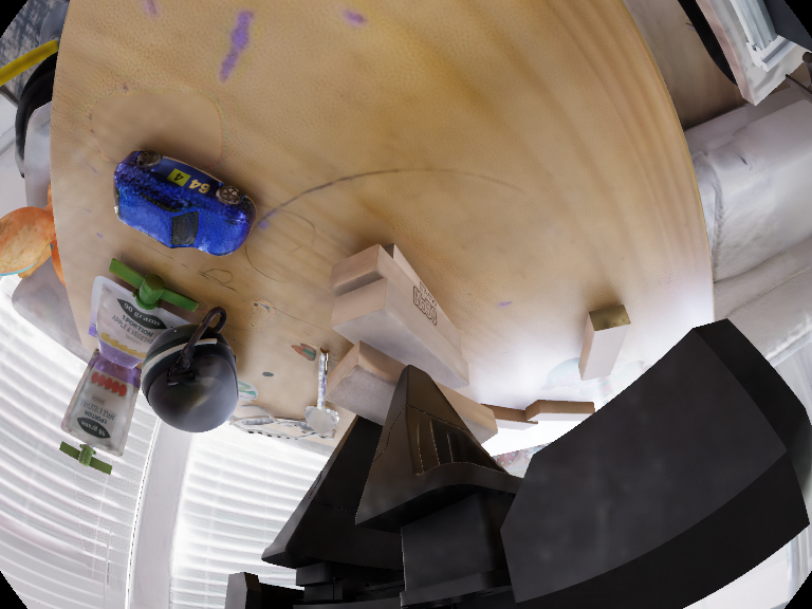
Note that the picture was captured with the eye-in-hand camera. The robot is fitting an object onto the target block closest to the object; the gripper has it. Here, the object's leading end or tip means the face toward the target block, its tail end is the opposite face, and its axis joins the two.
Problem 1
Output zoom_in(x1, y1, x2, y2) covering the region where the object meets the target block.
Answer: zoom_in(300, 230, 540, 470)
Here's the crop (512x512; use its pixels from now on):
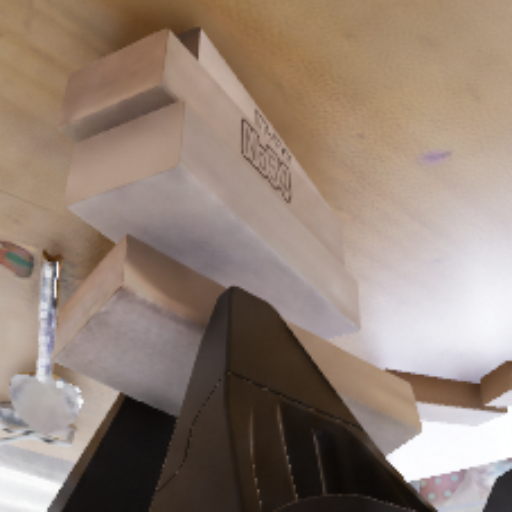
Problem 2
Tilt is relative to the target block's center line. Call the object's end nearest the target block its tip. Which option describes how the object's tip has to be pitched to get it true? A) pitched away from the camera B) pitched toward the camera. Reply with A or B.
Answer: B
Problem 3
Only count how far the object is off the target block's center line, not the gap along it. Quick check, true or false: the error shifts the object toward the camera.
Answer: False
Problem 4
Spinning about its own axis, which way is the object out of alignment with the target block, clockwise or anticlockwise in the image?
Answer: It's out anticlockwise.
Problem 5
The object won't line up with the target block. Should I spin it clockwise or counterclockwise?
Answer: Spin it 20.4° clockwise.
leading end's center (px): (248, 351)
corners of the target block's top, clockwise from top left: (59, 206), (179, 163), (363, 332), (267, 352)
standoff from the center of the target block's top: 11.1 mm
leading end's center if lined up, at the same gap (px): (231, 331)
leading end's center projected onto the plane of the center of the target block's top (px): (249, 303)
